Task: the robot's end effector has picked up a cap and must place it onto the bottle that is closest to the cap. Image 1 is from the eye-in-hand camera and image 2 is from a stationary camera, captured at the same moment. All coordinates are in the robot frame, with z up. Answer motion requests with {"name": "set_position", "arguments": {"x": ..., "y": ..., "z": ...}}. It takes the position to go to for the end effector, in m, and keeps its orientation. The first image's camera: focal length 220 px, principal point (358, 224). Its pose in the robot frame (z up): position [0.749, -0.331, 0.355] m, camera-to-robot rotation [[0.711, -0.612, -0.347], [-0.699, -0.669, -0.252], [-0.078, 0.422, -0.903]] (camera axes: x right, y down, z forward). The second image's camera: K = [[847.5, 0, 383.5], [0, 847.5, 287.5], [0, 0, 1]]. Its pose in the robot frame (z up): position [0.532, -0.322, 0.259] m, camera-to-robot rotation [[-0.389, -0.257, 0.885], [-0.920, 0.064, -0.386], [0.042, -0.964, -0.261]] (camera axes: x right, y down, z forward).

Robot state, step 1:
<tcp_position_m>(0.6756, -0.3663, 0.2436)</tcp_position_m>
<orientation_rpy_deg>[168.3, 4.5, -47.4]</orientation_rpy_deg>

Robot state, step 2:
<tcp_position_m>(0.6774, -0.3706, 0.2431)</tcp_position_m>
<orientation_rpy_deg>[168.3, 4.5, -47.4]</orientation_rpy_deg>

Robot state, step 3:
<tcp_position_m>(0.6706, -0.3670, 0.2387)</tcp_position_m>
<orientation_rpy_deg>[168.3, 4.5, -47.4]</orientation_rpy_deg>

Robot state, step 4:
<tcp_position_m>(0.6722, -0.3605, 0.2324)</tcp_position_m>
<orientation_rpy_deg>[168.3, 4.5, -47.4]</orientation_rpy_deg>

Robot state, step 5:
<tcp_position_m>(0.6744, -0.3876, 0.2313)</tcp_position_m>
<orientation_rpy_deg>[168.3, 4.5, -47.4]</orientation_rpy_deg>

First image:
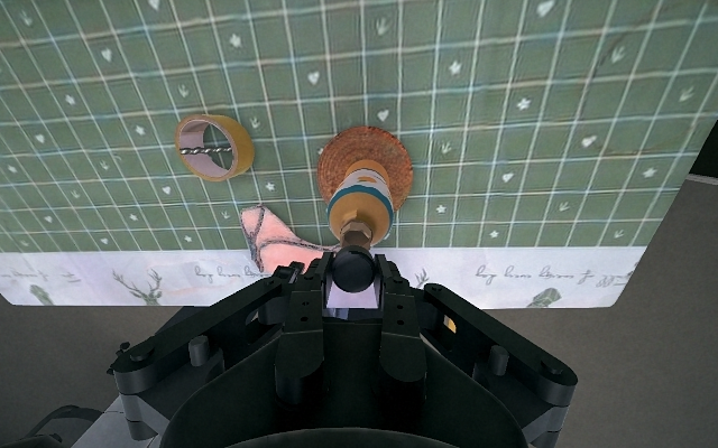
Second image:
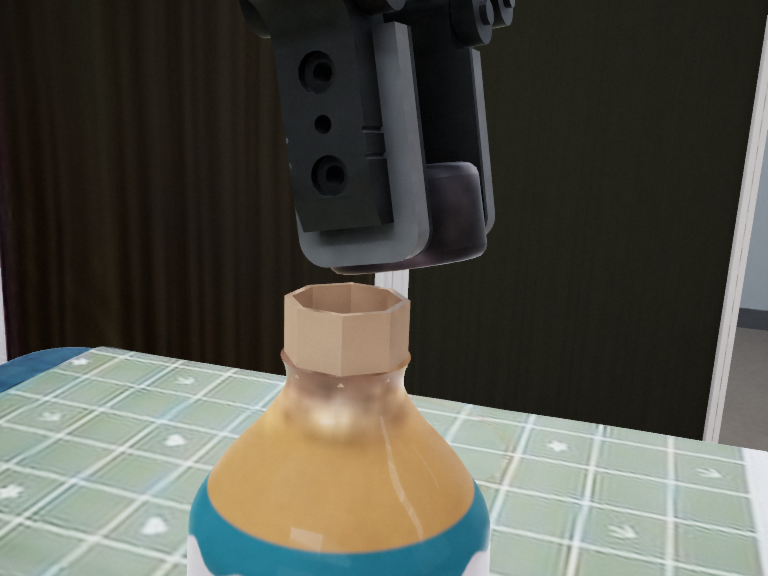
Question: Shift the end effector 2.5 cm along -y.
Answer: {"name": "set_position", "arguments": {"x": 0.6744, "y": -0.4126, "z": 0.2313}}

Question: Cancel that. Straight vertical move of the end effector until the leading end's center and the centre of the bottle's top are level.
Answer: {"name": "set_position", "arguments": {"x": 0.6744, "y": -0.3876, "z": 0.2229}}

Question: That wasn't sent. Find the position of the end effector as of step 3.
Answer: (0.6706, -0.3670, 0.2387)
